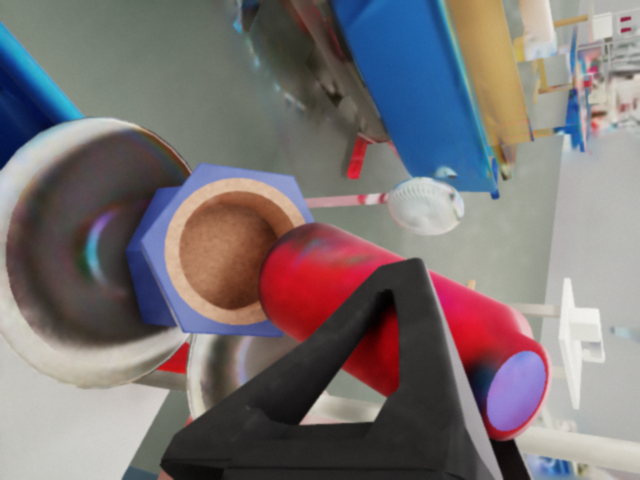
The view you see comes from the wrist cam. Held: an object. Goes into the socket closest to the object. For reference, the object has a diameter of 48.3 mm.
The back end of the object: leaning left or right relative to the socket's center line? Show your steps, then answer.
Leading end at (307, 277)
50 mm back along its center line: (377, 315)
If it were straight, that would be at (351, 271)
The difference has a component of 29.1 px right
At about 2.77 px/mm, that's 29.1 / 2.77 = 10.5 mm
Its back end leans asin(10.5 / 50) = 12° that way, so its leading end points left
=> Right
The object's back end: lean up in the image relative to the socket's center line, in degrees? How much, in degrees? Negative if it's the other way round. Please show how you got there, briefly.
Leading end at (307, 277)
50 mm back along its center line: (377, 315)
If it were straight, that would be at (351, 271)
The difference has a component of 43.3 px down in the image
At about 3.02 px/mm, that's 43.3 / 3.02 = 14.3 mm
Its back end leans asin(14.3 / 50) = 17° that way, so its leading end points up in the image
=> -17
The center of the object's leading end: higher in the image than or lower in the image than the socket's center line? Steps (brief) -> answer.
Leading end at (307, 277), socket at (241, 250)
Gap along the axis ≈ 11.0 mm
Pushed straight in, it lands at (300, 278)
Its miss has a component of 27.0 px down in the image
Scale that way ≈ 2.3 px/mm
Offset = 27.0 / 2.3 = 11.7 mm
=> Lower
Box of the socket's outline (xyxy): [179, 191, 299, 311]
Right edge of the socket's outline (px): (299, 252)
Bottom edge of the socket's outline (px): (240, 311)
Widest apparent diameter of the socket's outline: 121 px
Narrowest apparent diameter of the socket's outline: 119 px
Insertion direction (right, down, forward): [-0.31, 0.11, 0.94]
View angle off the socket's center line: 11°
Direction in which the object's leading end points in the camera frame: [-0.49, -0.19, 0.85]
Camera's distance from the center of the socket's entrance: 22.3 cm
